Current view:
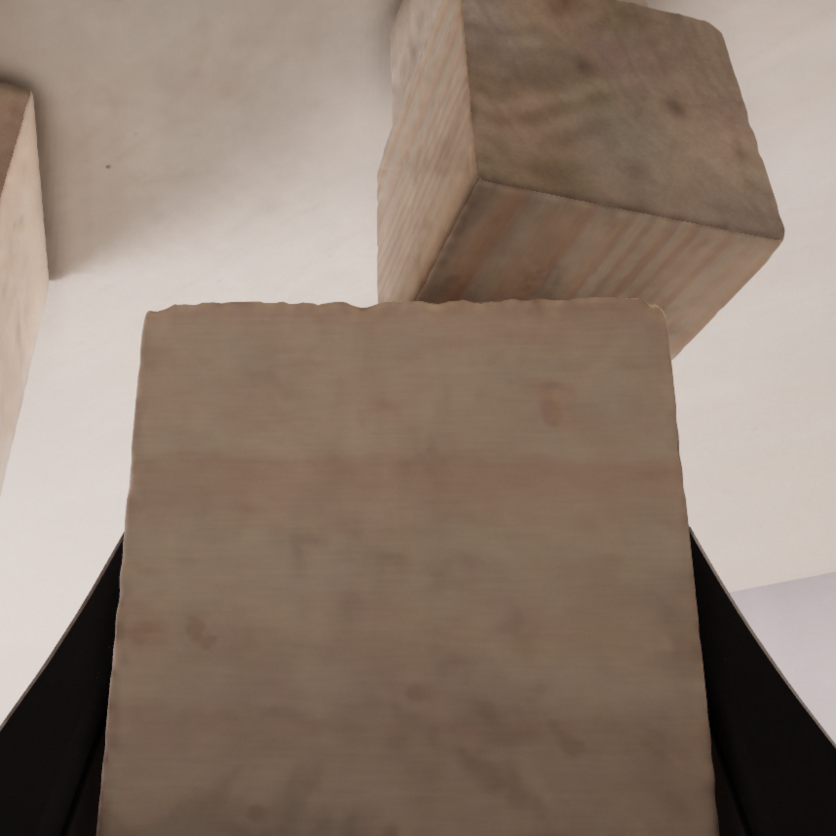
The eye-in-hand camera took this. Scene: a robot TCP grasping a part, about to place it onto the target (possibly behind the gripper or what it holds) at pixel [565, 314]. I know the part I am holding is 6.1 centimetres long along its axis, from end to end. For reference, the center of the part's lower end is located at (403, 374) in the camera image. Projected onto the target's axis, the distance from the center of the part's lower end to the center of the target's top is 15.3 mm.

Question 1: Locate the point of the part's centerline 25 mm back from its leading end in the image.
(404, 550)
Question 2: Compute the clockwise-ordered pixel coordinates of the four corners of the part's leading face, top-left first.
(138, 300), (667, 294), (580, 424), (232, 426)
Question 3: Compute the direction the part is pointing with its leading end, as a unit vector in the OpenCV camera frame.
[0.00, -0.95, 0.32]
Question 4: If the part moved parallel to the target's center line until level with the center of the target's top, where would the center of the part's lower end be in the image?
(401, 290)
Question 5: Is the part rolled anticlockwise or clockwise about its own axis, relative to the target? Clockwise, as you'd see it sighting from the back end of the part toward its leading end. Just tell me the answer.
anticlockwise
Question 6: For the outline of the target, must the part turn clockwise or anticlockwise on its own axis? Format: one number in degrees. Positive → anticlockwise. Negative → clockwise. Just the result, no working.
-18
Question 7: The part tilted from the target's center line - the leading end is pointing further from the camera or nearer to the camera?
nearer
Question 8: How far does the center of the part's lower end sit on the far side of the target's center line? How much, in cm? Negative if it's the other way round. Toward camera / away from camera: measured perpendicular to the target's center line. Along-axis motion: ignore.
-1.0
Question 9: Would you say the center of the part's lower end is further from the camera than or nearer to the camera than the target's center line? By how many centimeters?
nearer, 1.0 cm
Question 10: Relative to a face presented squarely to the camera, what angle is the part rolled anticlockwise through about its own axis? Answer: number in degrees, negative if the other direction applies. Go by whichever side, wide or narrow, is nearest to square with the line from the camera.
1
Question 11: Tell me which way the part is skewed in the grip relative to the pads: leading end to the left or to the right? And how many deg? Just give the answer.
0°
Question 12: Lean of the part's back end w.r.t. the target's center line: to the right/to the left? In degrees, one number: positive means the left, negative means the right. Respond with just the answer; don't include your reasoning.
3
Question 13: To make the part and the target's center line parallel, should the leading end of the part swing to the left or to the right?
left
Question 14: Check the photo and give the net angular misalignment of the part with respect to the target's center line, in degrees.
15°
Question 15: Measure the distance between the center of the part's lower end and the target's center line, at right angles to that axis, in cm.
2.7 cm
